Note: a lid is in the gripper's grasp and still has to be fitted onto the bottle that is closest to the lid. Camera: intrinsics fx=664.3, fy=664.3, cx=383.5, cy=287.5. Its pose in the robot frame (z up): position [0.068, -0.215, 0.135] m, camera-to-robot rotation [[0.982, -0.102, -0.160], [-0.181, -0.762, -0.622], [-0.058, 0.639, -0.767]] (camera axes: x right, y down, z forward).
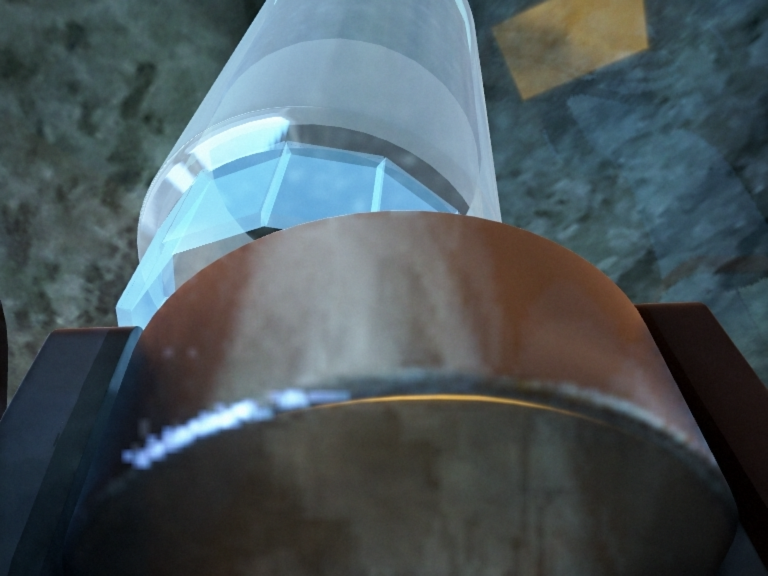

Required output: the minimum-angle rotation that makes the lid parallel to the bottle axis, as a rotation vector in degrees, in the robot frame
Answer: [0, -6, 0]

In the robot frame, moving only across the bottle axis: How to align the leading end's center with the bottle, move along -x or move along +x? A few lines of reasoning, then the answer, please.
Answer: Move right ≈ -8.8 mm, along [0.95, -0.31, 0.00]
Move farther from the camera ≈ 5.5 mm, along [-0.31, -0.95, 0.00]
x: -8.8 × 0.95 + 5.5 × -0.31 = -10.1 mm
Answer: -x

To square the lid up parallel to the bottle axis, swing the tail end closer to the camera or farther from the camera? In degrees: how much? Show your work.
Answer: Leading end at [393, 425]
10 mm back along its center line: [400, 535]
If it were straight, that would be at [386, 536]
The difference has a component of 2.3 px closer to the camera
At about 7.48 px/mm, that's 2.3 / 7.48 = 0.3 mm
Its tail end leans asin(0.3 / 10) = 2° that way, so its leading end points farther from the camera
Answer: Farther, 2°

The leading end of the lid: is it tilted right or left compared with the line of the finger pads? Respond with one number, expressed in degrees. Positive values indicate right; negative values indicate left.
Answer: 0

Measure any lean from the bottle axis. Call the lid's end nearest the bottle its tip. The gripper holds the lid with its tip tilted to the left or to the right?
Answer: The tip is tilted to the left.

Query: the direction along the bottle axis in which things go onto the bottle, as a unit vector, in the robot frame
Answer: [0.00, 0.00, -1.00]

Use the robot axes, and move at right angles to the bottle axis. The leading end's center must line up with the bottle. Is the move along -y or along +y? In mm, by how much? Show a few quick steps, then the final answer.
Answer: Move right ≈ -8.8 mm, along [0.95, -0.31, 0.00]
Move farther from the camera ≈ 5.5 mm, along [-0.31, -0.95, 0.00]
y: -8.8 × -0.31 + 5.5 × -0.95 = -2.5 mm
Answer: -y, 2.5 mm

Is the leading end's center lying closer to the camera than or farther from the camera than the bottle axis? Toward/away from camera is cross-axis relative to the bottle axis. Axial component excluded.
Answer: Closer

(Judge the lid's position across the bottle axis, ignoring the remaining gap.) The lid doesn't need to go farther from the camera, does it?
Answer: Yes, it does.

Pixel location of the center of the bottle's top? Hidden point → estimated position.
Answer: [303, 369]

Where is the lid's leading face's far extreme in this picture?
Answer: [365, 559]

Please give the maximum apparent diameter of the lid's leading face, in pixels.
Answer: 528 px

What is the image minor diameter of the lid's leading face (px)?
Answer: 352 px

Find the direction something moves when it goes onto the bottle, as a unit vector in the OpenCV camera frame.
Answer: [0.06, -0.64, 0.77]

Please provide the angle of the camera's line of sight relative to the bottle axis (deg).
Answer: 48°

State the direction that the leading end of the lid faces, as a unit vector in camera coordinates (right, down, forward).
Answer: [-0.04, -0.63, 0.78]

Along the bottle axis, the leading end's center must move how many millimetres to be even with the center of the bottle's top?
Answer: 9.9 mm

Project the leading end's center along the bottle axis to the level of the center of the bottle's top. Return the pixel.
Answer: [398, 341]

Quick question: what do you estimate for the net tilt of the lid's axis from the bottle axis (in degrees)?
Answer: 6°
